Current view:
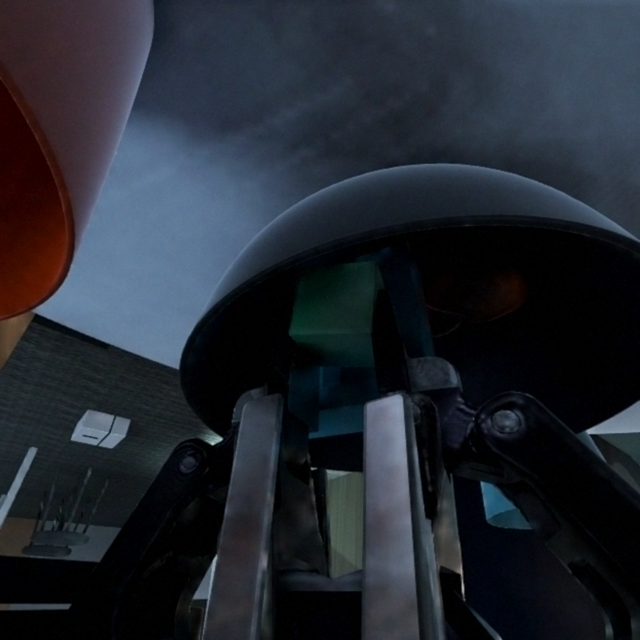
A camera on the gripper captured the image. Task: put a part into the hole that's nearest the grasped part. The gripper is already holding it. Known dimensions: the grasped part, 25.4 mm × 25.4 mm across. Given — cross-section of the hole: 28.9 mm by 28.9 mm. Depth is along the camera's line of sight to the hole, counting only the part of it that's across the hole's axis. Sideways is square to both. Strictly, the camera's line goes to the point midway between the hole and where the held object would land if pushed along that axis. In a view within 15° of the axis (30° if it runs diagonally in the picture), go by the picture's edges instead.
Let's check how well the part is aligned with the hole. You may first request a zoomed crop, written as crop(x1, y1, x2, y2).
crop(290, 270, 440, 420)
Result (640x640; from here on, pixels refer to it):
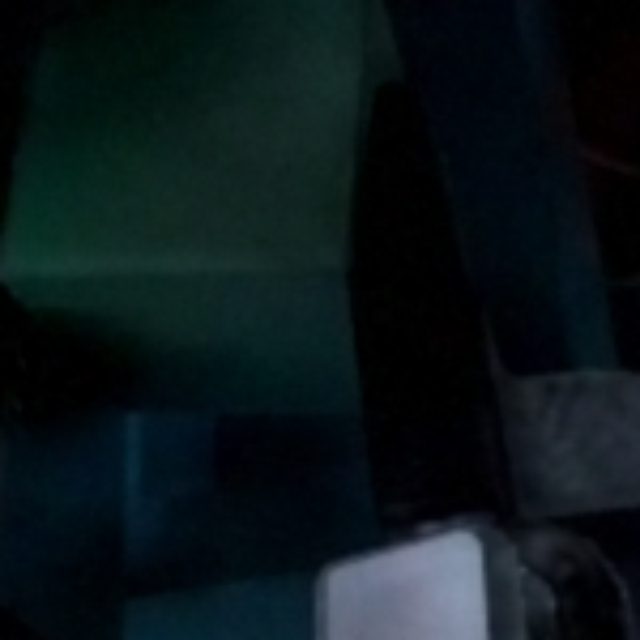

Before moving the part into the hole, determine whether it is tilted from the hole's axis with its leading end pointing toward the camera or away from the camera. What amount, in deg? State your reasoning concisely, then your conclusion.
If it were straight, the part would be seen about 41° from end-on
It's seen about 32° from end-on
Its rear end leans 41 - 32 = 9° toward the camera, so its leading end points away from the camera
=> away, 9°

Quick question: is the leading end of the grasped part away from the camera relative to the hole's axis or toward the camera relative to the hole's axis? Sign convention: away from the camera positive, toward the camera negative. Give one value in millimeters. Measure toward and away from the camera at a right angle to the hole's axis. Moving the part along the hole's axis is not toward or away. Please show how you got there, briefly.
Leading end at (271, 277), hole at (296, 320)
Gap along the axis ≈ 4.5 mm
Pushed straight in, it lands at (291, 305)
Its miss has a component of 15.0 px away from the camera
Scale that way ≈ 9.12 px/mm
Offset = 15.0 / 9.12 = 1.6 mm
=> 1.6

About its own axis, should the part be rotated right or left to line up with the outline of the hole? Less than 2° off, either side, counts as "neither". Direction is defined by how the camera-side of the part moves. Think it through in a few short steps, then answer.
Across its leading end, its midline runs from (130, 281) to (422, 273)
Matched to the hole, that would run from (128, 300) to (422, 253)
So it's rolled about 8° left
=> right

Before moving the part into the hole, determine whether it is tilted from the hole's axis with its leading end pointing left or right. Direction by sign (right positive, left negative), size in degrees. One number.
-4

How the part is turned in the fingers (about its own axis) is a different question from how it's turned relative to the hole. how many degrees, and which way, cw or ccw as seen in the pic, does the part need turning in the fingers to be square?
10° ccw

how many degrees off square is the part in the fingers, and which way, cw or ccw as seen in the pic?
10° cw

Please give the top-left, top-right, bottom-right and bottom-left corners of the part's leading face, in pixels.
(149, 158), (430, 141), (414, 418), (108, 417)

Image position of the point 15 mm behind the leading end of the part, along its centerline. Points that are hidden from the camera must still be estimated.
(222, 185)

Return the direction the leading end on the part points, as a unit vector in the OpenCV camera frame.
[0.32, 0.50, 0.80]

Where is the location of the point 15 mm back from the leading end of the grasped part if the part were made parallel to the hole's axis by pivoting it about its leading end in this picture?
(197, 175)

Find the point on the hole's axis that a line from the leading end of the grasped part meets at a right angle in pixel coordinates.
(275, 293)
